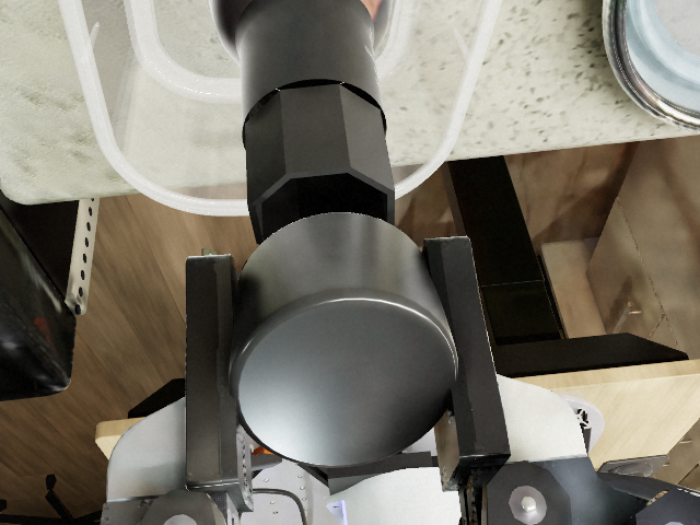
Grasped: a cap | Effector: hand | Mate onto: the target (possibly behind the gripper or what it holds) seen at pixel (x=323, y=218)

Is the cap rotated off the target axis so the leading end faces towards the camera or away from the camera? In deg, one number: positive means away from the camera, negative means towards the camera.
24.6
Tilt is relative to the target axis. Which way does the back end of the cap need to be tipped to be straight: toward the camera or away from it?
The back end needs to be tipped away from the camera.
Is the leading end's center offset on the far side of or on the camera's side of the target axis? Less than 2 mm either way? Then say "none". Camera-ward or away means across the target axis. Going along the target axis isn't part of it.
none
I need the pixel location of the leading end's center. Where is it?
[334, 298]
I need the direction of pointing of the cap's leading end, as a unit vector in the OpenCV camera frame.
[-0.09, -0.51, 0.86]
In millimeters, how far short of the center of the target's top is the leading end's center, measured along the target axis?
18 mm
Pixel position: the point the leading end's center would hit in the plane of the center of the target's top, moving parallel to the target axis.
[325, 218]
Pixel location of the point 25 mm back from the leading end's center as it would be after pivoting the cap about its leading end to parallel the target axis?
[349, 433]
